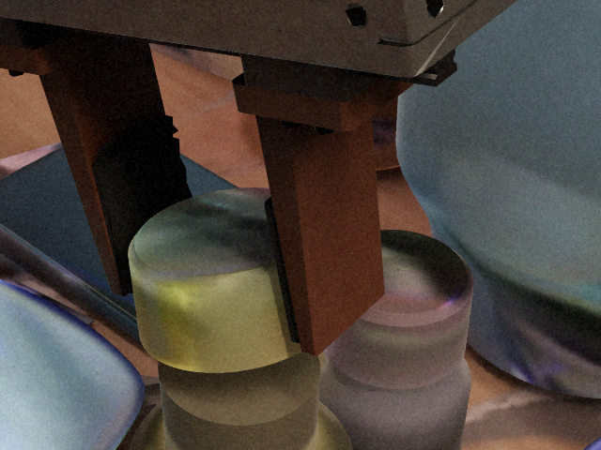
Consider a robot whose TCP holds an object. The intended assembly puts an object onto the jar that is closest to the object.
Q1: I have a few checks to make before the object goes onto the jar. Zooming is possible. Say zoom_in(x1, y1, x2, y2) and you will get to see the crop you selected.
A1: zoom_in(80, 150, 380, 450)
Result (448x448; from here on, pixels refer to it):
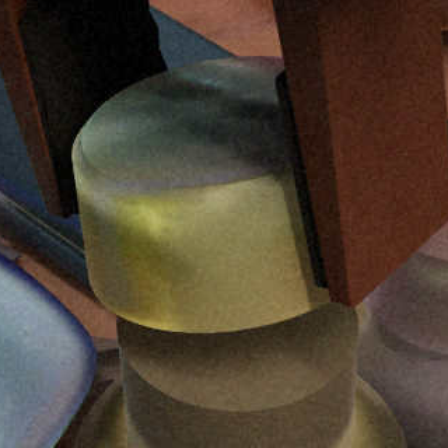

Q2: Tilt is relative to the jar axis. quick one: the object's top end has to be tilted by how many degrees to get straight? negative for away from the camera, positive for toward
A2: +12°

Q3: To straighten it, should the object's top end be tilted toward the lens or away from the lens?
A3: Toward the lens, 12 degrees.

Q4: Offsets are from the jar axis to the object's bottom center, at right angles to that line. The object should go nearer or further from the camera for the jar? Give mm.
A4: Nearer, 8 mm.

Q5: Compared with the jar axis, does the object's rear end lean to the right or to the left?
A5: left

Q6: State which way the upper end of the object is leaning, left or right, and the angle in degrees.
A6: Left, 7 degrees

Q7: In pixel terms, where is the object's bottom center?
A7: (237, 247)

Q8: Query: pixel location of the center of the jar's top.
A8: (238, 321)

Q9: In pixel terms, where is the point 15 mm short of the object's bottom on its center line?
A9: (225, 163)

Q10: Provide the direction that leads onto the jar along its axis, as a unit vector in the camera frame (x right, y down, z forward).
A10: [-0.02, 0.79, 0.61]

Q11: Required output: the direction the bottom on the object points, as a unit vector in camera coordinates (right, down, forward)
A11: [0.11, 0.89, 0.44]

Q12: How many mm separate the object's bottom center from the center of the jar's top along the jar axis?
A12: 8 mm

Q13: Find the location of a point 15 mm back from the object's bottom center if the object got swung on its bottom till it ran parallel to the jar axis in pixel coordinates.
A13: (236, 173)

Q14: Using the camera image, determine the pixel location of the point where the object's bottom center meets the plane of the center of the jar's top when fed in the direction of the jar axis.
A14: (238, 284)
